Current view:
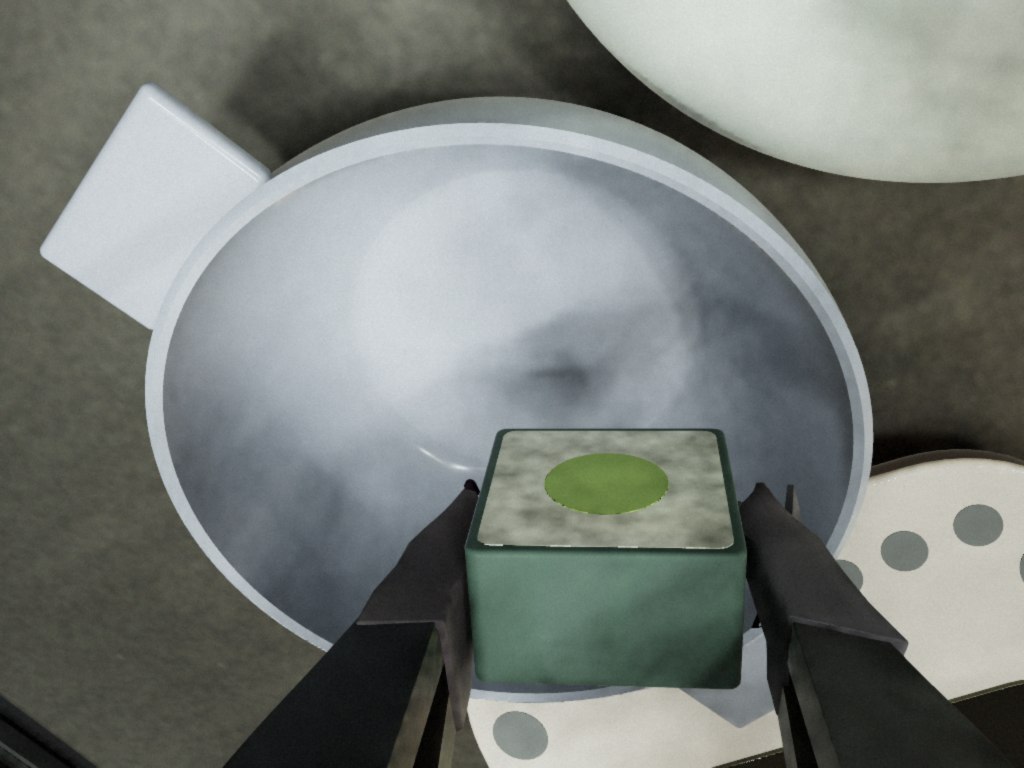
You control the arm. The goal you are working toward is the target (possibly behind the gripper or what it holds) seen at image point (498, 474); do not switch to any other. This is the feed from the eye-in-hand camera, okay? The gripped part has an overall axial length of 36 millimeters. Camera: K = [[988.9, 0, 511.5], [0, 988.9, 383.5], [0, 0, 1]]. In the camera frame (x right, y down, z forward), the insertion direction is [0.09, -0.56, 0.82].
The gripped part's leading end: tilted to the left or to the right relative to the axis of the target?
right
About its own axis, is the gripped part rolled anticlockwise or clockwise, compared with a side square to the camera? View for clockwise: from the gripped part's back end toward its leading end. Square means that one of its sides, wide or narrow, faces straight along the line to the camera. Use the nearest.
anticlockwise
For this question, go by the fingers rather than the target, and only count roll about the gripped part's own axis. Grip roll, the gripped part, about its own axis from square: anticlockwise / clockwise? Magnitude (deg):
0°
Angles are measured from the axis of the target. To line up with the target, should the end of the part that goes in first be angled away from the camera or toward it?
toward
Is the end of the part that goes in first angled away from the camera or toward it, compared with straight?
away
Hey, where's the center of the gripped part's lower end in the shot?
(609, 485)
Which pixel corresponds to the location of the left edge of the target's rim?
(162, 442)
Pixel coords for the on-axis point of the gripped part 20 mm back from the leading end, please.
(607, 553)
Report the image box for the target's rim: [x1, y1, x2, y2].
[159, 145, 855, 697]
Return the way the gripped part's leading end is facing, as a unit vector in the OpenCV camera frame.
[0.11, -0.40, 0.91]
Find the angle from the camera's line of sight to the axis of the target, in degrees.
40
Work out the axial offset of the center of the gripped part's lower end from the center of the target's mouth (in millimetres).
2.7
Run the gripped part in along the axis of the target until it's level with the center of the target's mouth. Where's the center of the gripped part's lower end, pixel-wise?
(610, 474)
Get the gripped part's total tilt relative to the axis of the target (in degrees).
11
